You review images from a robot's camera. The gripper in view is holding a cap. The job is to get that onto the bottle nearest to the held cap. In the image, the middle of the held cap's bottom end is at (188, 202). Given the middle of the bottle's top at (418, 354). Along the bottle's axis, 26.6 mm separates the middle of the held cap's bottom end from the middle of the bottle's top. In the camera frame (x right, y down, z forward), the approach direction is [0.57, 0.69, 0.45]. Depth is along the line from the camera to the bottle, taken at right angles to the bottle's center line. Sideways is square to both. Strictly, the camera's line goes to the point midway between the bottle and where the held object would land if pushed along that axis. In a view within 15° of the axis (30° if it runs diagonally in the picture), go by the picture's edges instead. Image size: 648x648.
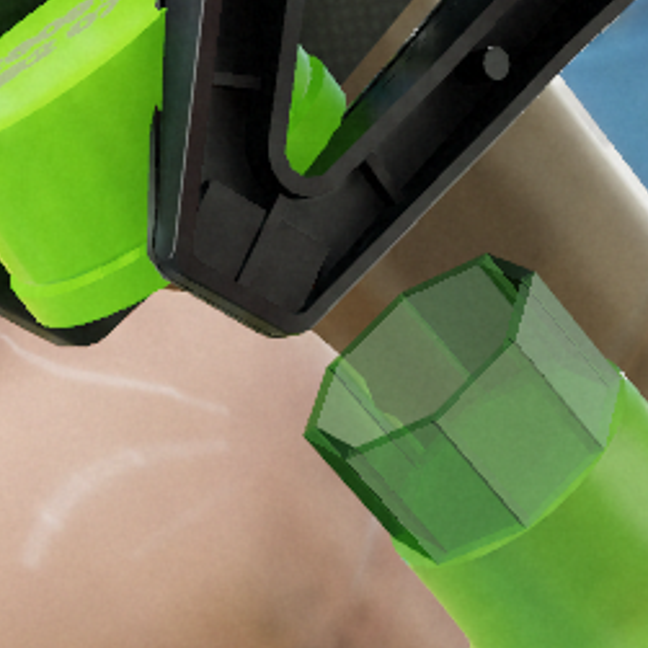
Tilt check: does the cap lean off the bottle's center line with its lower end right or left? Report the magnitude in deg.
4° left
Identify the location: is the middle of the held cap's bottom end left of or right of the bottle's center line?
Left
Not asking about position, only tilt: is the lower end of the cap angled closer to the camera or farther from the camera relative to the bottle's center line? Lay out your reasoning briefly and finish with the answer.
If it were straight, the cap would be seen about 70° from end-on
It's seen about 74° from end-on
Its back end leans 74 - 70 = 4° farther from the camera, so its lower end points closer to the camera
=> Closer
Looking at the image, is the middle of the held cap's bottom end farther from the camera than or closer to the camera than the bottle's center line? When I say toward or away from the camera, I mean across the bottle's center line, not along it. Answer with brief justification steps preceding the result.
Lower end at (188, 202), bottle at (418, 354)
Gap along the axis ≈ 26.6 mm
Pushed straight on, it lands at (372, 415)
Its miss has a component of 17.2 px closer to the camera
Scale that way ≈ 4.79 px/mm
Offset = 17.2 / 4.79 = 3.6 mm
=> Closer
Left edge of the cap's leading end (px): (35, 317)
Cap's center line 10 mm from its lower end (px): (119, 111)
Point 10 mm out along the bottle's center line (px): (351, 276)
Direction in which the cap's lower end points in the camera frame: [0.54, 0.75, 0.38]
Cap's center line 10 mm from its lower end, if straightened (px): (114, 117)
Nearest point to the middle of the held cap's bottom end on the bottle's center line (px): (237, 141)
